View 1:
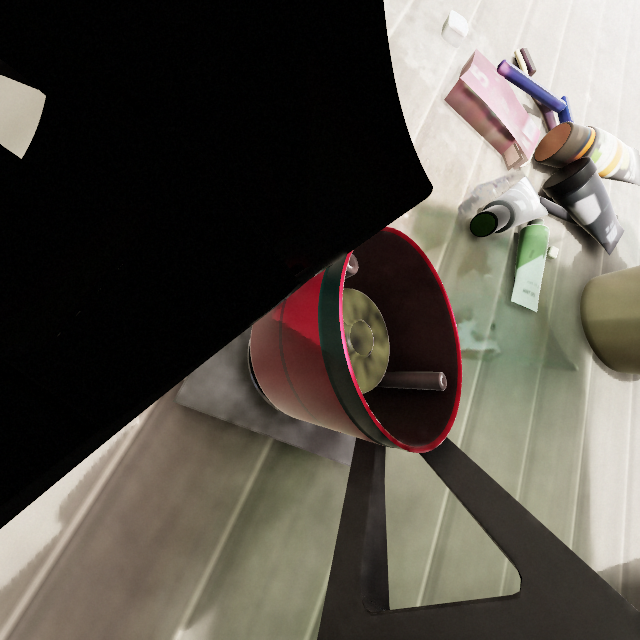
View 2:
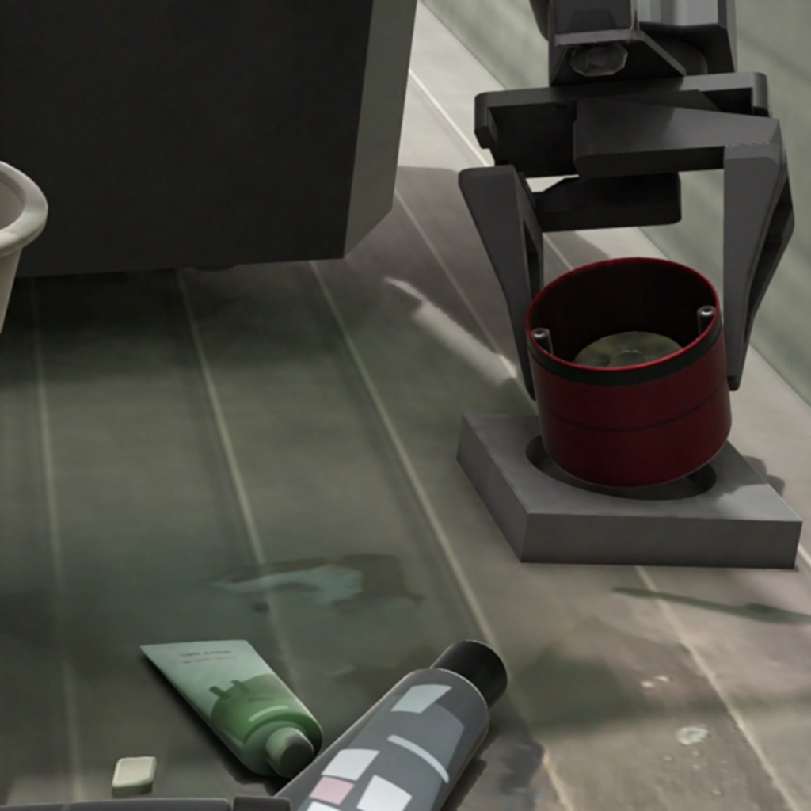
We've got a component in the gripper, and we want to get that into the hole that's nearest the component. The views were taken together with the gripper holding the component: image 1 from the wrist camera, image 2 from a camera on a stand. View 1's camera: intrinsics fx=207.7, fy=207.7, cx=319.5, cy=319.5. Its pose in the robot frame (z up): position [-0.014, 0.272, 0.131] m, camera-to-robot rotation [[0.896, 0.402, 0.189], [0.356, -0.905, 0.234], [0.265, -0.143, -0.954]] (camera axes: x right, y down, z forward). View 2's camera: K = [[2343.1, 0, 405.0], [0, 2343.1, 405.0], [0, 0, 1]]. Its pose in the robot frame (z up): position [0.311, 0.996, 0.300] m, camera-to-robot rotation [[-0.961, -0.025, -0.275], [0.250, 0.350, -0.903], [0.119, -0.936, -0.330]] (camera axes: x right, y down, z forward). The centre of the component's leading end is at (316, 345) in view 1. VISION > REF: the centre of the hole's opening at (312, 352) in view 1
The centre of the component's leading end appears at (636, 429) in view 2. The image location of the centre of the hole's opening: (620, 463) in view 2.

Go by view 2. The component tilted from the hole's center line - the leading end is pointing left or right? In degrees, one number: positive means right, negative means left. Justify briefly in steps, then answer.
Leading end at (636, 429)
50 mm back along its center line: (621, 312)
If it were straight, that would be at (659, 292)
The difference has a component of 33.5 px left
At about 2.97 px/mm, that's 33.5 / 2.97 = 11.3 mm
Its tail end leans asin(11.3 / 50) = 13° that way, so its leading end points right
So: 13

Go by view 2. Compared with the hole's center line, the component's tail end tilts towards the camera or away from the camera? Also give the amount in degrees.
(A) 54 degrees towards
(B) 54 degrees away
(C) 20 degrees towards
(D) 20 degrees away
C
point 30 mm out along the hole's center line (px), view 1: (329, 353)
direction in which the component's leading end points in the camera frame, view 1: [-0.62, 0.19, 0.76]
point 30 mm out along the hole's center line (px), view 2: (633, 382)
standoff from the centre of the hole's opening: 13.8 mm
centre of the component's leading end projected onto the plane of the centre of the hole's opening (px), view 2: (631, 466)
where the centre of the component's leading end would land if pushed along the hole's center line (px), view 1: (309, 346)
